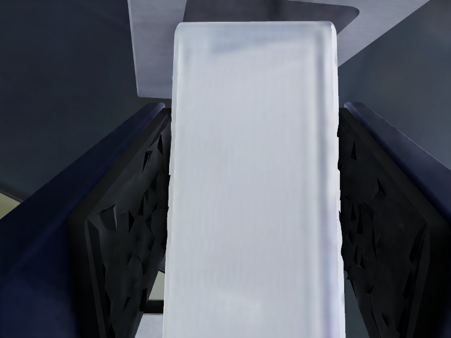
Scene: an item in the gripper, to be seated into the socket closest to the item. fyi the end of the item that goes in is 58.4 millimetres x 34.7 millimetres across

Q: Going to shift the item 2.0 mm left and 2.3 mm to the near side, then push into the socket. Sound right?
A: Not yet. Swing the item's rear end 4° to the far side, pivoting on its leading end. Twist it 14° clockwise, as seen from its rear end. Then make that move, and guide it straight in.
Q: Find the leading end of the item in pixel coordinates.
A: (253, 65)
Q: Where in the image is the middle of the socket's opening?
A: (245, 53)
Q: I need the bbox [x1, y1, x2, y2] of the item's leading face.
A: [177, 14, 332, 97]
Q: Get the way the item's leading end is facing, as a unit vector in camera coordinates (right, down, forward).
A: [0.02, -0.99, 0.15]
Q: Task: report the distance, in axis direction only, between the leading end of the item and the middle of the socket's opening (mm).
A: 2.6
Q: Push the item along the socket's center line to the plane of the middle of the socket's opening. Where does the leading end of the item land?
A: (253, 56)
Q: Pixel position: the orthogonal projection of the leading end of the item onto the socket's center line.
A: (245, 63)
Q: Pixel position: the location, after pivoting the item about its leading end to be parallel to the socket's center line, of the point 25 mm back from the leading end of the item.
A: (252, 155)
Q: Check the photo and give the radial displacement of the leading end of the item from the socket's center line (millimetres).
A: 3.0
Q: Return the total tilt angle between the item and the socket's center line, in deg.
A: 4
